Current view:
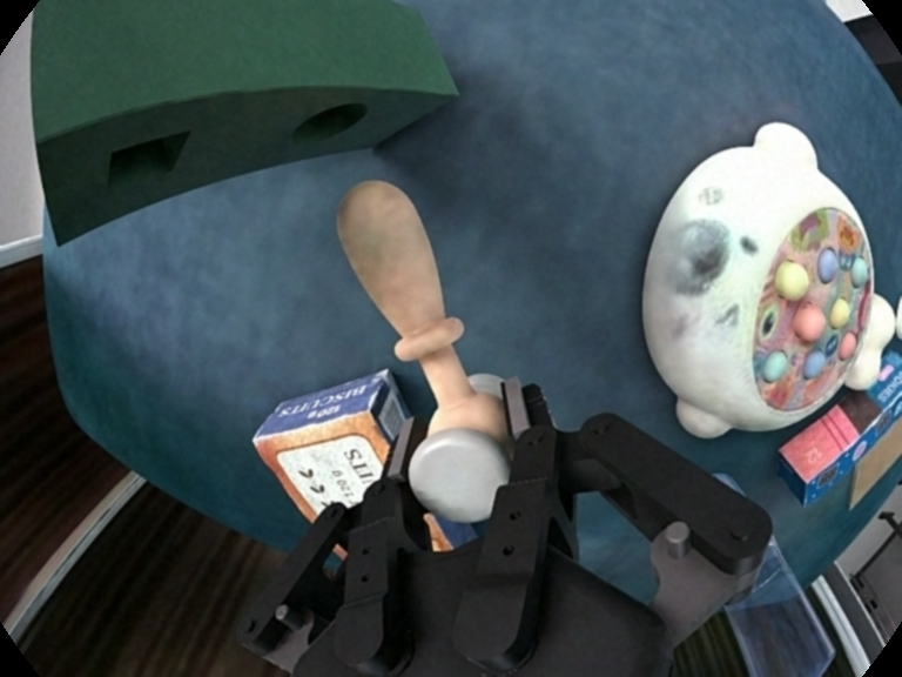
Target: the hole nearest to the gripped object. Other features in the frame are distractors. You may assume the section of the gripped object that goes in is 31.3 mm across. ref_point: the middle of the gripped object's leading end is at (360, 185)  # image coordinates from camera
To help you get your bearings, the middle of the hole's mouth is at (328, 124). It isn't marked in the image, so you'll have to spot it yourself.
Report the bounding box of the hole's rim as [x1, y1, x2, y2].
[289, 103, 368, 144]
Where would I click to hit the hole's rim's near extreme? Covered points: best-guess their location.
(322, 111)
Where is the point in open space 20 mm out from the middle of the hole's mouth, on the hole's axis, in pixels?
(347, 168)
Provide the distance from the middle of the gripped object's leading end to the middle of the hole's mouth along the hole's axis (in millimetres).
28.1
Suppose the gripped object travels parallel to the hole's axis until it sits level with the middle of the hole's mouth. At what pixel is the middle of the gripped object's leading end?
(335, 125)
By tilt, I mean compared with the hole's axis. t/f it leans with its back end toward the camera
true
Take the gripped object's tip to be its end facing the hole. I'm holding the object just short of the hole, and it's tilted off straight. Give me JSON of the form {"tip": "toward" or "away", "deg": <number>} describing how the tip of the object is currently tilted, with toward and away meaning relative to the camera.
{"tip": "away", "deg": 14}
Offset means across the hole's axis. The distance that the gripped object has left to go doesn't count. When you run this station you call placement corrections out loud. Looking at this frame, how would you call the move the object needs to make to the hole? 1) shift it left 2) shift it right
1
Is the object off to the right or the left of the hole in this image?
The right
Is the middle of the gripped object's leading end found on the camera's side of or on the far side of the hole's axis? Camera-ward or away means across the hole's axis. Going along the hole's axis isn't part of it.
Far side
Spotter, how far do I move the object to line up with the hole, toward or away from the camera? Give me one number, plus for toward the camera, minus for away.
+4.2 mm
